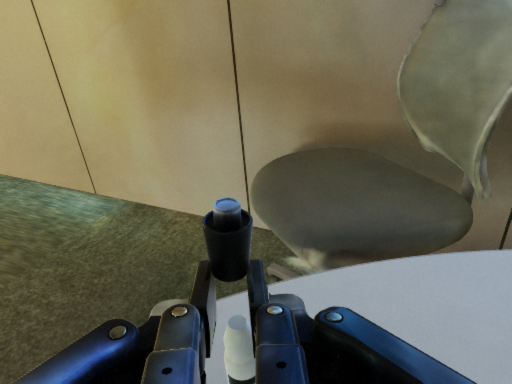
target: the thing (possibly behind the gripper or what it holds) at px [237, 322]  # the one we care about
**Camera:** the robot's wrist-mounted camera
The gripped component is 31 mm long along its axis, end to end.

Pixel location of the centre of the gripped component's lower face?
(230, 269)
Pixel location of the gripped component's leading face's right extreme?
(249, 267)
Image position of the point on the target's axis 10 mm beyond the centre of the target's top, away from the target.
(234, 306)
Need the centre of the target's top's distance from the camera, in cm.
17.7 cm
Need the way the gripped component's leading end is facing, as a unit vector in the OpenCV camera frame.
[0.01, 0.88, 0.47]
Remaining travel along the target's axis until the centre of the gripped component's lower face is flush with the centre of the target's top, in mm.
29 mm
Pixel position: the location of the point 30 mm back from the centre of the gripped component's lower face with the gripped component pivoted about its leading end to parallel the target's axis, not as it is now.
(220, 207)
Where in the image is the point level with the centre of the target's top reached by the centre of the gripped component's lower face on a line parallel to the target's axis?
(237, 318)
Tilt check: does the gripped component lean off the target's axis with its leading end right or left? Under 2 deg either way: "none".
left
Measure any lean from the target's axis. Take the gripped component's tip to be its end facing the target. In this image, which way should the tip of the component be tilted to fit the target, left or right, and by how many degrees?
Right, 4 degrees
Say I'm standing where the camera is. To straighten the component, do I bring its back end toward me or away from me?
Toward
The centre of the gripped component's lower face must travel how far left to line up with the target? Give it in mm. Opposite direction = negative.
0
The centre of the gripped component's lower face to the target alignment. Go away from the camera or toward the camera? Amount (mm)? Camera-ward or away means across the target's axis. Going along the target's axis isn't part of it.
toward, 2 mm
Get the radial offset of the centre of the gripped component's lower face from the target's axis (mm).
2 mm
